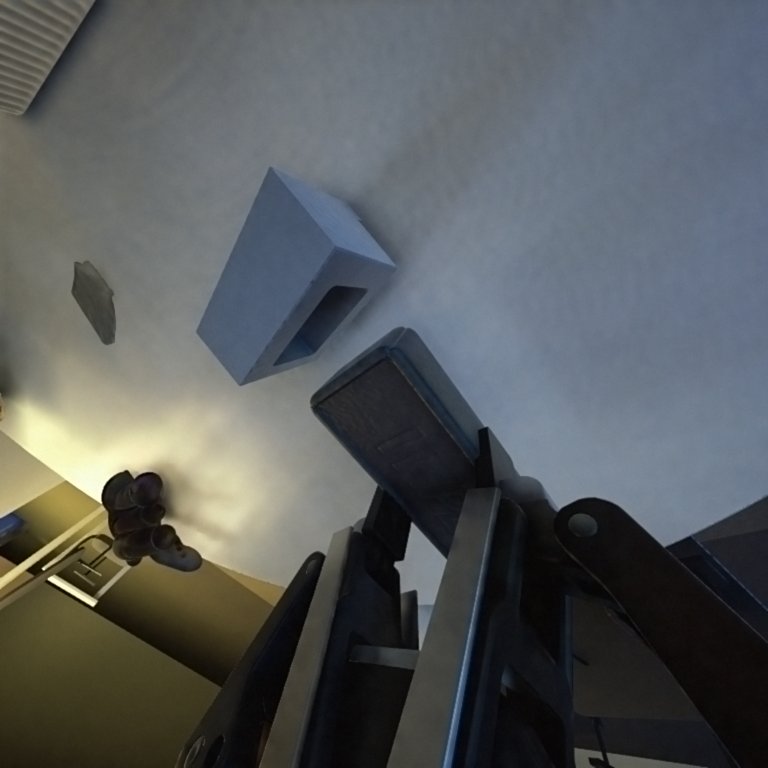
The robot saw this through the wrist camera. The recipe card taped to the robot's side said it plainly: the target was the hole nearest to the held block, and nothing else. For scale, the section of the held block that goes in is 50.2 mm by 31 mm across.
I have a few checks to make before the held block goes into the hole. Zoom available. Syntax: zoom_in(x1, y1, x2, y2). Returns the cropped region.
zoom_in(270, 160, 720, 610)
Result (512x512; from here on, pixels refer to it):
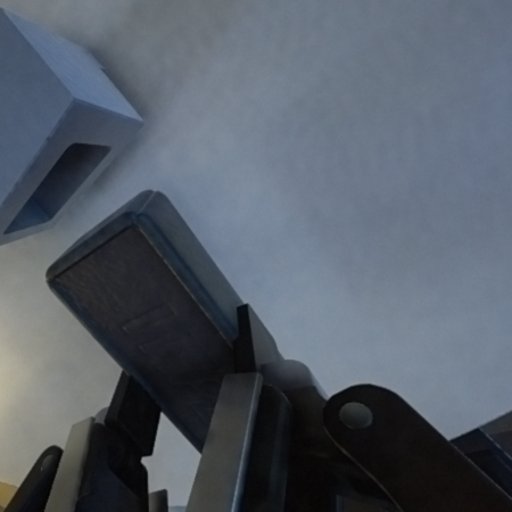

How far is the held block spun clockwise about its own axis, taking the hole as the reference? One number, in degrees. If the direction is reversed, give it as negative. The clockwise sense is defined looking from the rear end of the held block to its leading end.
-1

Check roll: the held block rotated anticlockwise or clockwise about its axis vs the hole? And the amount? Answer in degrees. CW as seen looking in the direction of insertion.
1° anticlockwise

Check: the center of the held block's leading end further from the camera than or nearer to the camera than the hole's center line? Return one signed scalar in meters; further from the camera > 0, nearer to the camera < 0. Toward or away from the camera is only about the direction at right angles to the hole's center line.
-0.0123

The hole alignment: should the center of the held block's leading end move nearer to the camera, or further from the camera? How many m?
0.0123 m further

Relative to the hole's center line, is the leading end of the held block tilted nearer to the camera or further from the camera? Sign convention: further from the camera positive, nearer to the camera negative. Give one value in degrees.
-13
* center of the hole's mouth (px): (58, 190)
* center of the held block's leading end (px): (96, 228)
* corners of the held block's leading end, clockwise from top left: (40, 273), (75, 240), (149, 184), (128, 209)
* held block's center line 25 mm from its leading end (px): (136, 278)
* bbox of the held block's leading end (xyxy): [40, 184, 149, 273]
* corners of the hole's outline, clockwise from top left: (71, 142), (114, 146), (49, 221), (0, 236)
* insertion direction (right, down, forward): [-0.63, -0.77, 0.02]
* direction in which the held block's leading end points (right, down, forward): [-0.61, -0.76, -0.21]
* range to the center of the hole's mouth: 12.3 cm
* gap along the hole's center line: 0.0243 m
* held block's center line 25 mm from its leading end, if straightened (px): (138, 280)
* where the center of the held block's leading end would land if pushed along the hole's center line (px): (55, 178)
